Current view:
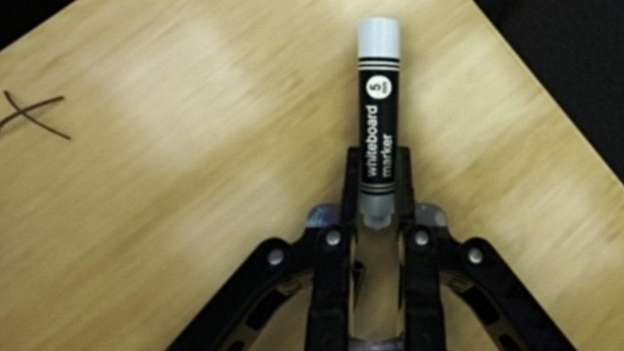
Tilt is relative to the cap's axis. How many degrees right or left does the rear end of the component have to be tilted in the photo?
14° right.

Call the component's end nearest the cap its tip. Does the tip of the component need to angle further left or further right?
Further left

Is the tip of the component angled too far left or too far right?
Too far right

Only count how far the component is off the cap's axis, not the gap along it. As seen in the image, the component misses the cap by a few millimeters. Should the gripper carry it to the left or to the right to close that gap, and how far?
To the left, 8.8 mm

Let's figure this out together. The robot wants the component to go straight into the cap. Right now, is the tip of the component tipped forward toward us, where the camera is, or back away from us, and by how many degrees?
Back away from us, 13 degrees.

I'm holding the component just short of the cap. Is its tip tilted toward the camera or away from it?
Away from the camera.

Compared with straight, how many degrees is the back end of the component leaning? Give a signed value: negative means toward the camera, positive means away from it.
-13°
